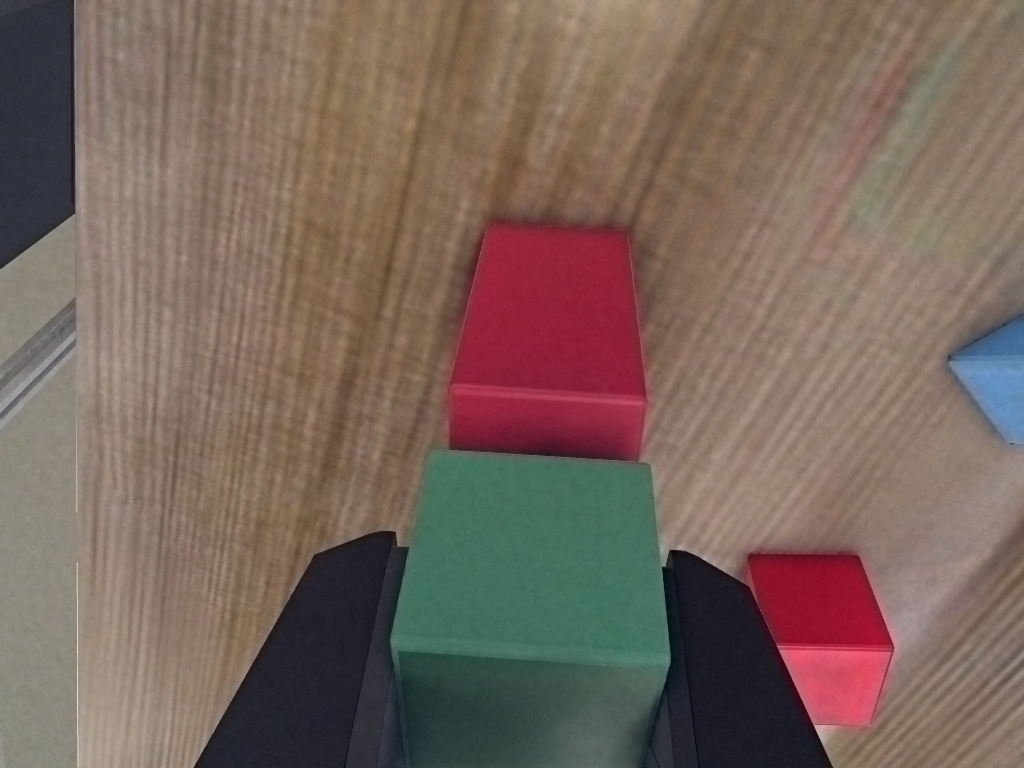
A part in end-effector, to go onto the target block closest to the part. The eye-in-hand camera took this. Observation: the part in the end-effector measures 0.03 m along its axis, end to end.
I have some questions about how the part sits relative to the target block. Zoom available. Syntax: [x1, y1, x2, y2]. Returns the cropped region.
[240, 258, 750, 768]
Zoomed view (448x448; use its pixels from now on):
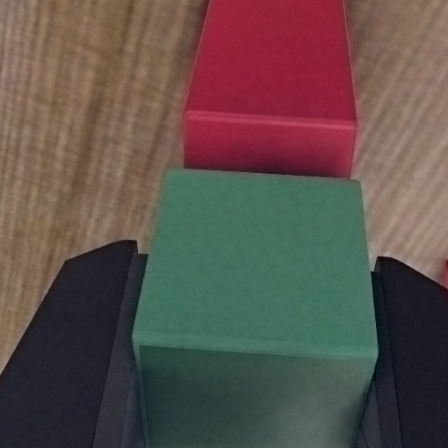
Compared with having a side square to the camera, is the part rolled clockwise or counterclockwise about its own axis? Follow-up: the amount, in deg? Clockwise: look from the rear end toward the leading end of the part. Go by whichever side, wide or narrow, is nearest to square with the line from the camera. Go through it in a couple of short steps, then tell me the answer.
Across its leading end, its midline runs from [169, 230] to [350, 242]
Square to the camera, that would run from [169, 230] to [350, 241]
So it's rolled about 0°
So: 0°
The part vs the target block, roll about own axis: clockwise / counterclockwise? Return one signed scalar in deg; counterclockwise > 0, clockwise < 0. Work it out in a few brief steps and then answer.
Across its leading end, its midline runs from [169, 230] to [350, 242]
Matched to the target block, that would run from [169, 230] to [350, 241]
So it's rolled about 0°
So: 0
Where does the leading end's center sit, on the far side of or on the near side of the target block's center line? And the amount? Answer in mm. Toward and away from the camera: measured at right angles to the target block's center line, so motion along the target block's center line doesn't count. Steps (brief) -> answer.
Leading end at [259, 236], target block at [265, 187]
Gap along the axis ≈ 11.1 mm
Pushed straight on, it lands at [262, 191]
Its miss has a component of 3.9 px to the far side
Scale that way ≈ 4.42 px/mm
Offset = 3.9 / 4.42 = 0.9 mm
So: 0.9 mm to the far side
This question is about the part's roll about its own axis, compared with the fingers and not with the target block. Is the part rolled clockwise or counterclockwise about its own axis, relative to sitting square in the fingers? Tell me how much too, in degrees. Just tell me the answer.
1° counterclockwise
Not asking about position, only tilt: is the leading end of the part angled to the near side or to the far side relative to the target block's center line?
Near side
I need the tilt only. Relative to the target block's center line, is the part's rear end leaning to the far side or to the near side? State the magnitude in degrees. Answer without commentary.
5° to the far side
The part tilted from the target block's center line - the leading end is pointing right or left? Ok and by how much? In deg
0°
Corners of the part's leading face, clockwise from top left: [165, 164], [362, 176], [339, 298], [172, 286]
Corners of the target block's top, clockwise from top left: [180, 112], [360, 123], [341, 253], [183, 243]
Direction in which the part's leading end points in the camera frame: [0.06, -0.62, 0.78]
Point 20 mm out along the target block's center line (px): [260, 273]
